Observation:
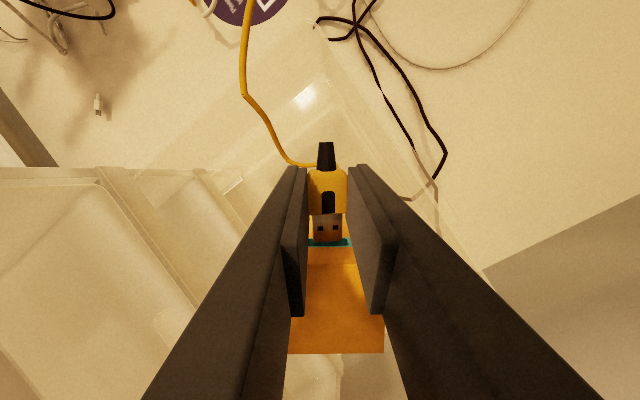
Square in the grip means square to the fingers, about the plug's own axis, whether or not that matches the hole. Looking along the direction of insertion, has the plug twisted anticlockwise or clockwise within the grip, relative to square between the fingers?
anticlockwise
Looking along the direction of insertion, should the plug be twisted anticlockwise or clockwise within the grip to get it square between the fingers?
clockwise
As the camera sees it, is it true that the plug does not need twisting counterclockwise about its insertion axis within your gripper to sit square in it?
Yes
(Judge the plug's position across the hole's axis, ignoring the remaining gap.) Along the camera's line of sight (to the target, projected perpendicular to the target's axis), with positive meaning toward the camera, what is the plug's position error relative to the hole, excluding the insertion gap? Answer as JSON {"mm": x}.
{"mm": 3}
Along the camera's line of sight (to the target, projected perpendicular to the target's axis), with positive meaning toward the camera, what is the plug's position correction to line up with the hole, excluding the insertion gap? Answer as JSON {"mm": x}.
{"mm": -3}
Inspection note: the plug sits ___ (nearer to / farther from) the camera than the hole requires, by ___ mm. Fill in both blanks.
Nearer to, 3 mm
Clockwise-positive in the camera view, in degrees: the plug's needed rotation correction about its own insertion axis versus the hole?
7°
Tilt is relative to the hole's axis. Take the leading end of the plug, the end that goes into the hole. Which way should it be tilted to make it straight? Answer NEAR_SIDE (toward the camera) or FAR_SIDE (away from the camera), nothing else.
NEAR_SIDE
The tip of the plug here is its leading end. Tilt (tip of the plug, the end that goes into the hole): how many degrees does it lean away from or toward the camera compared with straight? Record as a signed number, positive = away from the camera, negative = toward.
10°
